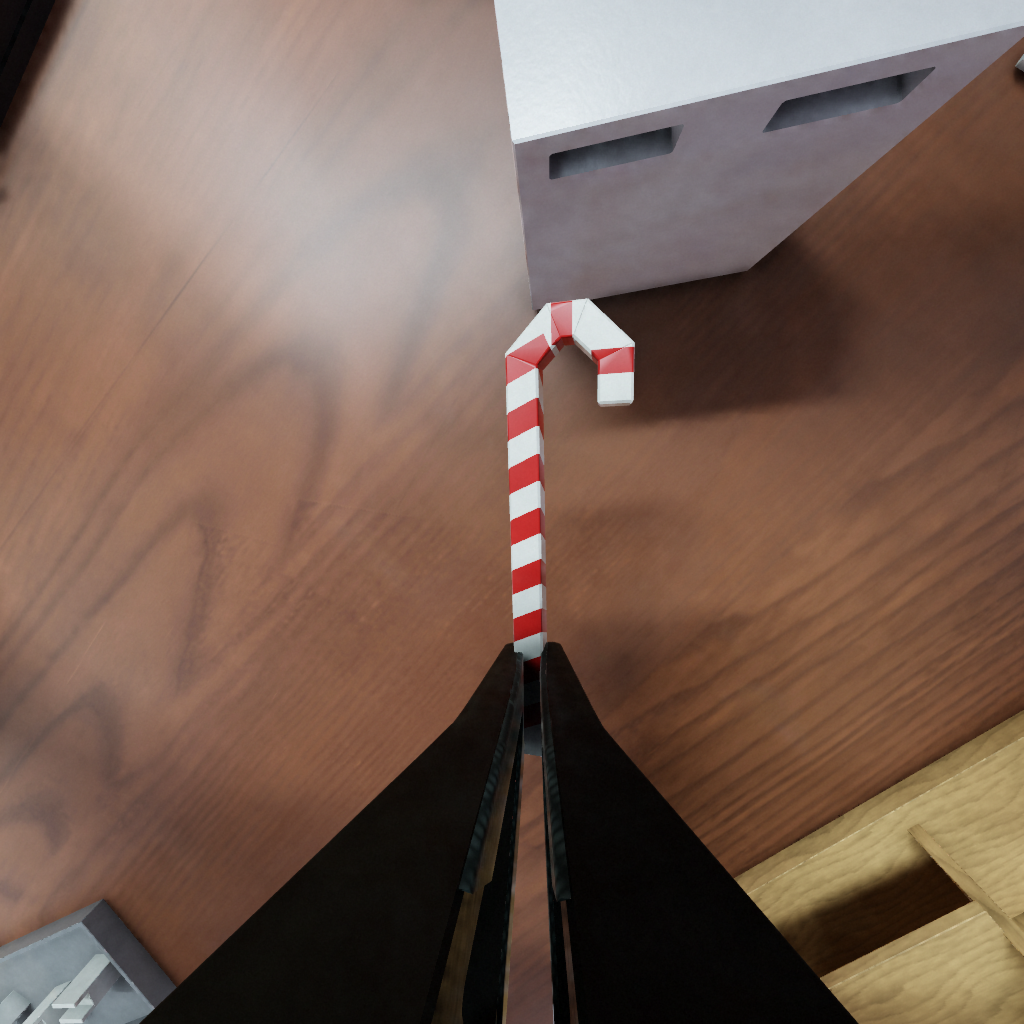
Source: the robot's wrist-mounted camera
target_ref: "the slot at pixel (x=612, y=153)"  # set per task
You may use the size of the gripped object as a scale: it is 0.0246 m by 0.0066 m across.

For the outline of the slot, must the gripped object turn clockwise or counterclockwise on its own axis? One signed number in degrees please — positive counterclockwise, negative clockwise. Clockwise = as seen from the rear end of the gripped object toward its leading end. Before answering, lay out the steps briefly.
Across its leading end, its midline runs from [541, 308] to [596, 302]
Matched to the slot, that would run from [540, 307] to [596, 304]
So it's rolled about 9° counterclockwise
Answer: -9
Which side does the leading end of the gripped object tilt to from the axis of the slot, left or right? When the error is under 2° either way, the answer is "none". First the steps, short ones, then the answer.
Leading end at [568, 305]
50 mm back along its center line: [569, 555]
If it were straight, that would be at [596, 552]
The difference has a component of 26.3 px left
At about 4.7 px/mm, that's 26.3 / 4.7 = 5.6 mm
Its rear end leans asin(5.6 / 50) = 6° that way, so its leading end points right
Answer: Right
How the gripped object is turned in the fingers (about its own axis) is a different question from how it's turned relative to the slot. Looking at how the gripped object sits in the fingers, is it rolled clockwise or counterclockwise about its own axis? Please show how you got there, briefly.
Across its leading end, its midline runs from [541, 308] to [596, 302]
Square in the fingers, that would run from [540, 307] to [596, 304]
So it's rolled about 9° counterclockwise
Answer: Counterclockwise
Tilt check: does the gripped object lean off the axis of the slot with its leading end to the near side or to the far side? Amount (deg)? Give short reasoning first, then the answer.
If it were straight, the gripped object would be seen about 73° from end-on
It's seen about 72° from end-on
Its rear end leans 73 - 72 = 1° to the near side, so its leading end points to the far side
Answer: Far side, 1°
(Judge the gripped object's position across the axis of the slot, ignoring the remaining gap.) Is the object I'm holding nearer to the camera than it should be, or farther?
It's nearer than it should be.
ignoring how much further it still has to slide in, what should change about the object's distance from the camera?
make it farther
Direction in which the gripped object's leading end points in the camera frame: [-0.03, -0.99, -0.16]
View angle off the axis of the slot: 60°
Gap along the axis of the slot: 30.1 mm
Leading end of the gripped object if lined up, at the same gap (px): [626, 310]
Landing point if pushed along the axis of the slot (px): [548, 129]
